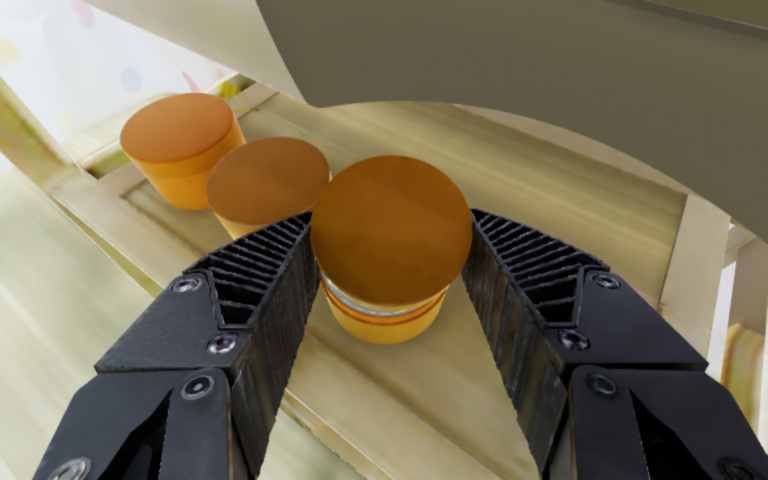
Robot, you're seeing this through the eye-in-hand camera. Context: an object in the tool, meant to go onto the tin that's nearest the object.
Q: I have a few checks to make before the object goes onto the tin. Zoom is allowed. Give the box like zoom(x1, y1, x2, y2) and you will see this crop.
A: zoom(240, 100, 520, 380)
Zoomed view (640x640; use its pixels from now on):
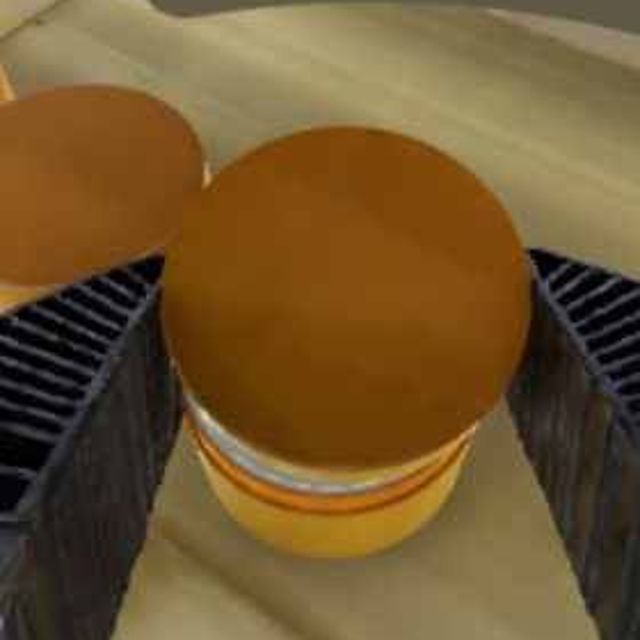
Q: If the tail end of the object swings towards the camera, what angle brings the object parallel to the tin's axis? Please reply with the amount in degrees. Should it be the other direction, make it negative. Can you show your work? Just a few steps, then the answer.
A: If it were straight, the object would be seen about 35° from end-on
It's seen about 20° from end-on
Its tail end leans 35 - 20 = 15° towards the camera, so its bottom points away from the camera
=> -15
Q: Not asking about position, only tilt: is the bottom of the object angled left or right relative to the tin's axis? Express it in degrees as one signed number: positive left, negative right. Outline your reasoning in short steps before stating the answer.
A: Bottom at [344, 311]
10 mm back along its center line: [344, 287]
If it were straight, that would be at [345, 271]
The difference has a component of 0.7 px left
At about 7.08 px/mm, that's 0.7 / 7.08 = 0.1 mm
Its tail end leans asin(0.1 / 10) = 1° that way, so its bottom points right
=> -1
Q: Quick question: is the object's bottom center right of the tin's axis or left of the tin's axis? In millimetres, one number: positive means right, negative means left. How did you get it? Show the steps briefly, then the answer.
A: Bottom at [344, 311], tin at [331, 349]
Gap along the axis ≈ 11.1 mm
Pushed straight on, it lands at [344, 349]
Its miss has a component of 12.7 px right
Scale that way ≈ 6.07 px/mm
Offset = 12.7 / 6.07 = 2.1 mm
=> 2.1
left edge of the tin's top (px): [178, 349]
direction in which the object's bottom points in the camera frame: [0.02, 0.33, 0.94]
